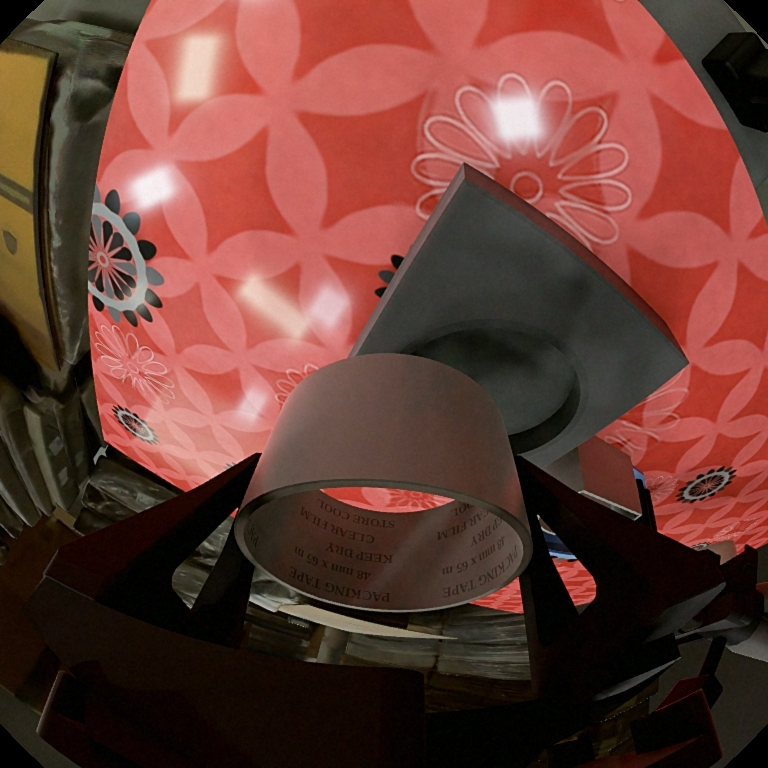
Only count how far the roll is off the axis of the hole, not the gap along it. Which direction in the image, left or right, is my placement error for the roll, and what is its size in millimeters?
Left, 35.9 mm
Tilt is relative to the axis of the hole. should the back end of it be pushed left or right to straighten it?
left
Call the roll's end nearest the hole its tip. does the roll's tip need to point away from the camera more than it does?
no
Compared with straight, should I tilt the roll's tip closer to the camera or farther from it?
Closer to the camera.
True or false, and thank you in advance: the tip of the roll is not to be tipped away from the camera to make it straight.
True
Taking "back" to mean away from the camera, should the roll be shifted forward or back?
back
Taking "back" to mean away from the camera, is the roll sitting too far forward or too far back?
too far forward
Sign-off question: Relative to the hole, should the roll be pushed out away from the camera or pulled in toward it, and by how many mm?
Out away from the camera, 13.1 mm
